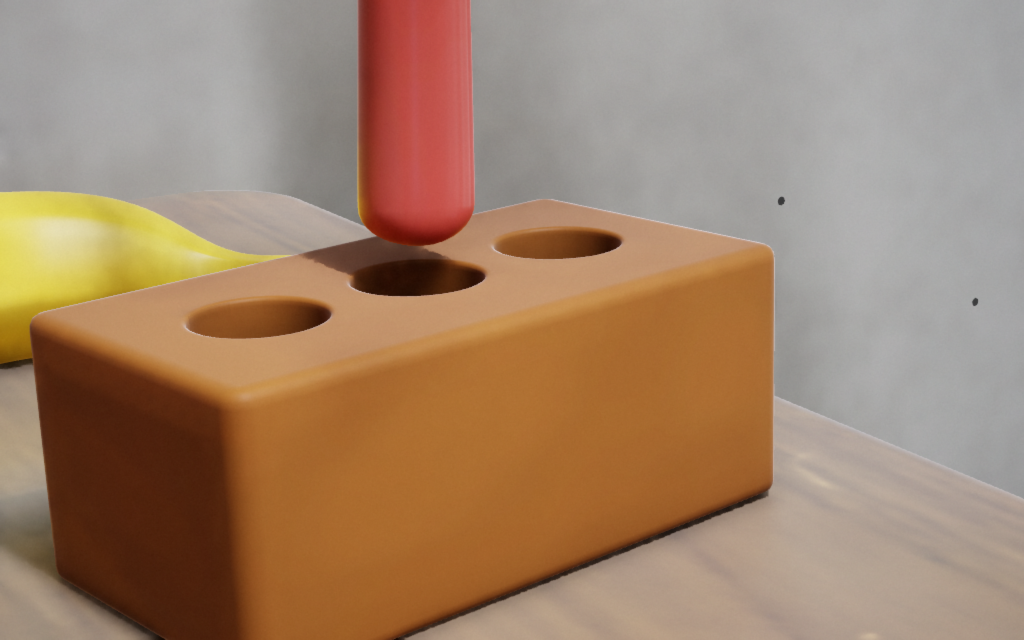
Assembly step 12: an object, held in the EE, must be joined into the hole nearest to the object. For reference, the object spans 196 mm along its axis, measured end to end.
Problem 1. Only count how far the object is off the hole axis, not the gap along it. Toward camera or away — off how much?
3 mm away from the camera.

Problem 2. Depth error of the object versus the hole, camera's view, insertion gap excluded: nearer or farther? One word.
farther

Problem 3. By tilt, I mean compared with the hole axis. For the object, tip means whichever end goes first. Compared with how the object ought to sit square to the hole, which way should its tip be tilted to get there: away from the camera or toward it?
Away from the camera
